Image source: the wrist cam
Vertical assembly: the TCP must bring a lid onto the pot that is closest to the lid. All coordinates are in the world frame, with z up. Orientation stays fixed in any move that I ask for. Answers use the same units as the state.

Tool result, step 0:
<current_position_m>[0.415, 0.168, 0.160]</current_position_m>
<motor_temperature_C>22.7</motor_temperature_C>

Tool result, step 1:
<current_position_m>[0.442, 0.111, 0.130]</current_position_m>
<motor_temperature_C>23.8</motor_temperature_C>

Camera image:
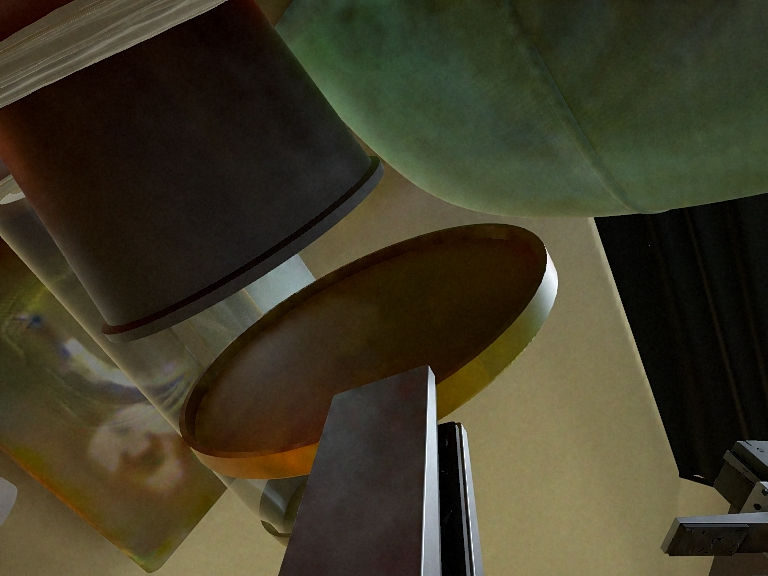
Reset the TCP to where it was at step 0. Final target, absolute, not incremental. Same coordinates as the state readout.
[0.415, 0.168, 0.160]
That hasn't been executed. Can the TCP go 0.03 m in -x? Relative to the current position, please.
[-0.030, 0.000, 0.000]
